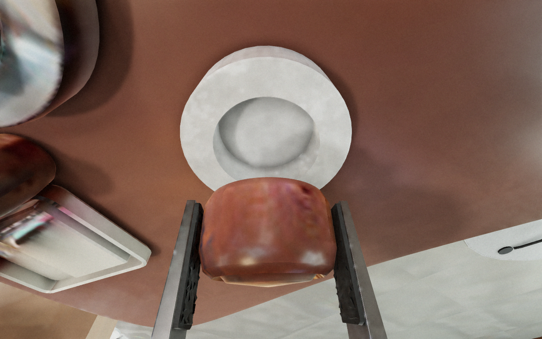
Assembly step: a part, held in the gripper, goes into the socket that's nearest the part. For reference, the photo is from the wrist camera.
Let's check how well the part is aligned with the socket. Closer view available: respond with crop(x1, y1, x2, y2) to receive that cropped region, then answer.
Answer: crop(110, 59, 390, 339)
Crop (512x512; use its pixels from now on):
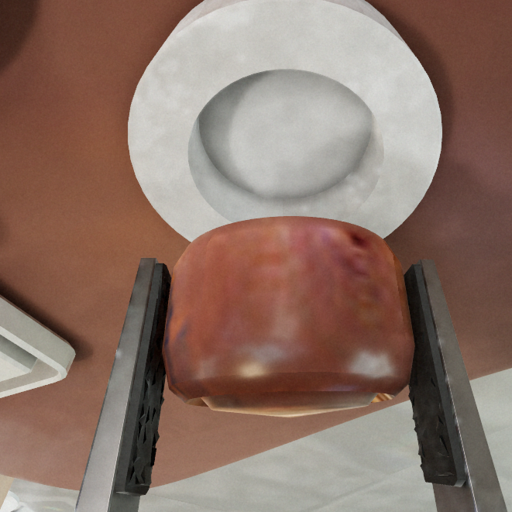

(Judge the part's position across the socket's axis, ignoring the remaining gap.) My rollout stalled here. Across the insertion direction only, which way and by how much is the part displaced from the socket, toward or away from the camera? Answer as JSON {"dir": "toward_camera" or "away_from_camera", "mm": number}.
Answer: {"dir": "away_from_camera", "mm": 10}

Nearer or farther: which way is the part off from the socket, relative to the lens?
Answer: Farther

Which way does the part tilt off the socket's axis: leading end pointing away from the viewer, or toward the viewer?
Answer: toward

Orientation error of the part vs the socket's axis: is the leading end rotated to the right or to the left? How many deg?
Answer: 0°

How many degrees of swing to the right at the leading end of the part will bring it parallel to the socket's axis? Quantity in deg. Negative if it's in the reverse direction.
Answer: 0
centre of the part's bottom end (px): (287, 263)
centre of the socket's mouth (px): (286, 164)
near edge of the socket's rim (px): (284, 68)
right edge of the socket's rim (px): (383, 163)
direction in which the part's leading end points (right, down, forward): [-0.02, -0.87, 0.50]
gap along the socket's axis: 41 mm
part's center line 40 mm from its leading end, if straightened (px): (289, 388)
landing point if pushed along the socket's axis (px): (286, 185)
